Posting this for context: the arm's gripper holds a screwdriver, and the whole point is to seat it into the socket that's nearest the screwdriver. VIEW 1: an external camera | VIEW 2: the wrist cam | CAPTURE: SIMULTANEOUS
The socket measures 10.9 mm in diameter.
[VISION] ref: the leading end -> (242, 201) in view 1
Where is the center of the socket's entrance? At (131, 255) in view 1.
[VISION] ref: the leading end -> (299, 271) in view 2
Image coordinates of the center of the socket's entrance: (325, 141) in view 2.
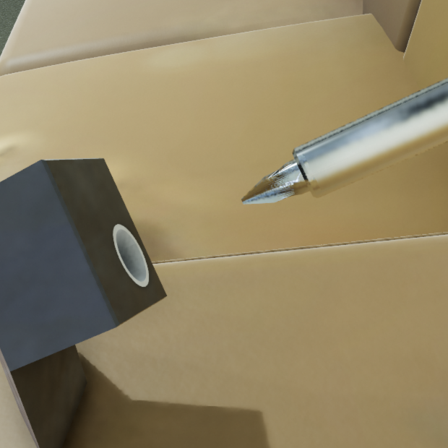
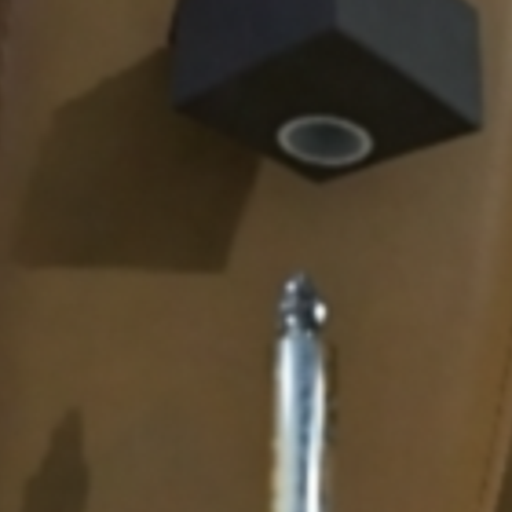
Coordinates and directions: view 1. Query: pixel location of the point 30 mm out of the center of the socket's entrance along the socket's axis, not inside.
(276, 188)
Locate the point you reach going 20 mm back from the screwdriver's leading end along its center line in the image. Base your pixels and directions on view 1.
(354, 151)
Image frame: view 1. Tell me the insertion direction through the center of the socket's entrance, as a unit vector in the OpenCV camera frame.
[-0.81, 0.41, 0.41]
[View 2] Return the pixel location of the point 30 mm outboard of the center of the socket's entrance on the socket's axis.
(318, 318)
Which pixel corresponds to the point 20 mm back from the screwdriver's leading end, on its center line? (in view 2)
(301, 408)
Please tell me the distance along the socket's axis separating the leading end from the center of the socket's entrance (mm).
24.4
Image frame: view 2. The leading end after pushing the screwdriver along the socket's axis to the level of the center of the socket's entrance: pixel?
(305, 127)
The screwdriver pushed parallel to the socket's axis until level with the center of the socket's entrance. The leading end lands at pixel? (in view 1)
(123, 256)
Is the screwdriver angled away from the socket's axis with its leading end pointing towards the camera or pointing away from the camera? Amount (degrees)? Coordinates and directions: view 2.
4 degrees towards
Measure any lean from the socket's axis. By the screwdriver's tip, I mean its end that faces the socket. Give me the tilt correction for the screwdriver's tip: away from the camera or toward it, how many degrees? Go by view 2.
Away from the camera, 4°
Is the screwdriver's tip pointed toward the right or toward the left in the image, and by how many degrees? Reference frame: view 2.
Toward the left, 3°
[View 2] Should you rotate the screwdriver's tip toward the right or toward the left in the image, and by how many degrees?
Toward the right, 3°
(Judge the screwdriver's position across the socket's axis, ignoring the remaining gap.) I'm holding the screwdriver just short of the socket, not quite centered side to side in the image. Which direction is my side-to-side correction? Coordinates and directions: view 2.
Rightward.
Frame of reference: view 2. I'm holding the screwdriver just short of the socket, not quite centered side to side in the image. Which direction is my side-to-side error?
Leftward.
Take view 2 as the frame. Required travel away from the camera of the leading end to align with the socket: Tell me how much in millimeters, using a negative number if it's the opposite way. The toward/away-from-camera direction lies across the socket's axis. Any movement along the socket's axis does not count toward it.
3.2
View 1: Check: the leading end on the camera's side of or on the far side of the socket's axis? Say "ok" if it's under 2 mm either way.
Camera's side
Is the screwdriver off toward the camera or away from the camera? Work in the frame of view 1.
toward the camera
